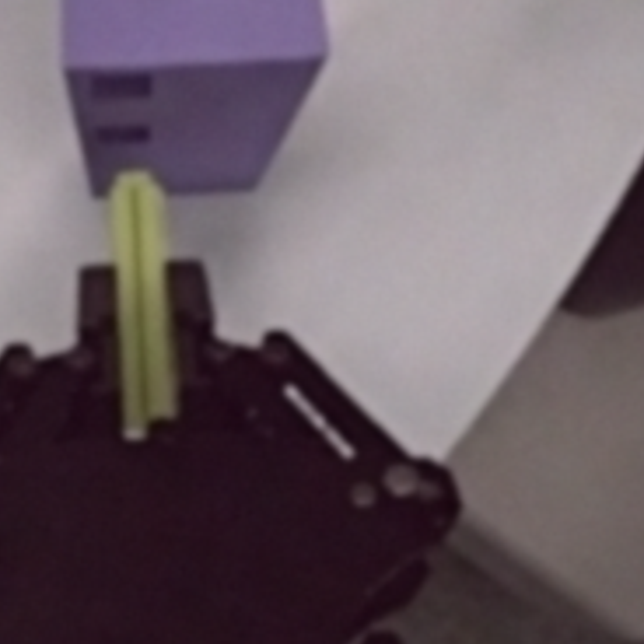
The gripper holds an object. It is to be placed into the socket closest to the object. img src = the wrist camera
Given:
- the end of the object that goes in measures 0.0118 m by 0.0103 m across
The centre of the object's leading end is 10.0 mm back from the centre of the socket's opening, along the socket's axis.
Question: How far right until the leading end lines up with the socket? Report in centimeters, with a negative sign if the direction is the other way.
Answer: -0.26
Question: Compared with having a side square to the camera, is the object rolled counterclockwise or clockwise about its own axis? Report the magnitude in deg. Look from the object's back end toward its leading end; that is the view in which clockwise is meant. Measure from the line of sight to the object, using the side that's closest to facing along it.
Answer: Unclear from this view: probably between 17° clockwise and 13° counterclockwise. A closer look or another angle would help.
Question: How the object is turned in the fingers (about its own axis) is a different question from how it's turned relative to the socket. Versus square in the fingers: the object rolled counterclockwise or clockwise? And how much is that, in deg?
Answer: Unclear from this view: probably between 16° clockwise and 14° counterclockwise. A closer look or another angle would help.
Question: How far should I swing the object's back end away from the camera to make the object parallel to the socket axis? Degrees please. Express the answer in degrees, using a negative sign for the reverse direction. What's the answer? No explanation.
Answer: -1
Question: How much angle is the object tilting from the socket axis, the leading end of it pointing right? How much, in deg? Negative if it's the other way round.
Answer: -1
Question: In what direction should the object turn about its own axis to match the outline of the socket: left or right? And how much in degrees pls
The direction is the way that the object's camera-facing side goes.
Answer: Hard to tell from this view: somewhere between 6° right and 36° right. I'd look again from closer, or from another side.
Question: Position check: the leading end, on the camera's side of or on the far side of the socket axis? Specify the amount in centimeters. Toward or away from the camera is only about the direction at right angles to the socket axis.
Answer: Hard to tell from this view: somewhere between 0.30 cm to the camera's side and 0.80 cm to the far side. A closer look or another angle would help.
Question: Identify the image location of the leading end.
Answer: (135, 176)
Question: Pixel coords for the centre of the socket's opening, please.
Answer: (122, 134)
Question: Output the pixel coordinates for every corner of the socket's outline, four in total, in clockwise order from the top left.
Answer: (94, 126), (150, 124), (149, 142), (96, 144)
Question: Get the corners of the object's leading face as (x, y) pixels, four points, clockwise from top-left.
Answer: (115, 173), (148, 170), (155, 179), (123, 182)
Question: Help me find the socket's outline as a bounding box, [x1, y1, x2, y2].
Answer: [94, 124, 150, 144]
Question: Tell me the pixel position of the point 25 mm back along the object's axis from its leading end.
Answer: (141, 289)
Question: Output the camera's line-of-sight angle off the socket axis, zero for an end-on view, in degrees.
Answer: 73
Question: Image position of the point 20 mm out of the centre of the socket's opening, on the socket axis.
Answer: (125, 221)
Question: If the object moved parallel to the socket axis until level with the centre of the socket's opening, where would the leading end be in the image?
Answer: (134, 133)
